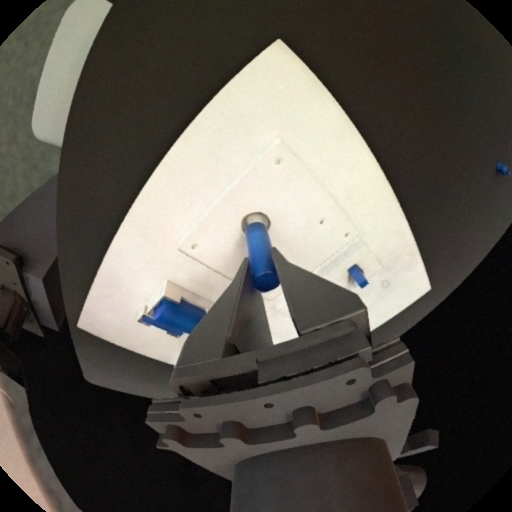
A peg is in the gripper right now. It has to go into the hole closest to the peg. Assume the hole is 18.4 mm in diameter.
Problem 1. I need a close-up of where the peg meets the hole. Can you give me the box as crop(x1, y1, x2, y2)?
crop(190, 190, 300, 300)
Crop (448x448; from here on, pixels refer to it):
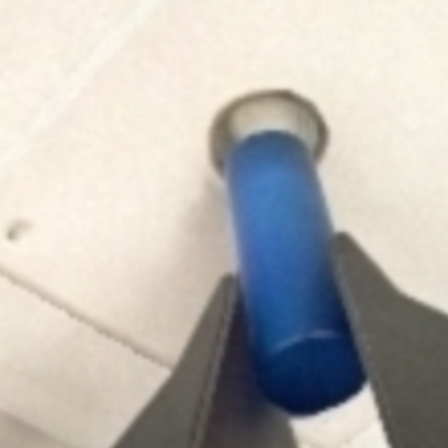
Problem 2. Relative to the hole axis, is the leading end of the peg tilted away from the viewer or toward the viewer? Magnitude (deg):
0°
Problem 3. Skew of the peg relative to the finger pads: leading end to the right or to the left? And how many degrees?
0°
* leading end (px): [269, 167]
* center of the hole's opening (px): [266, 141]
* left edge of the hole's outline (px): [216, 152]
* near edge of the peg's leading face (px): [261, 129]
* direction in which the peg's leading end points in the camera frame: [-0.12, -0.64, 0.76]
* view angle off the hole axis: 34°
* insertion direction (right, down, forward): [-0.12, -0.65, 0.75]
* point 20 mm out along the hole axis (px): [281, 207]
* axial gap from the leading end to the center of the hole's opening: 11 mm
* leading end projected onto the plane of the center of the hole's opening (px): [262, 134]
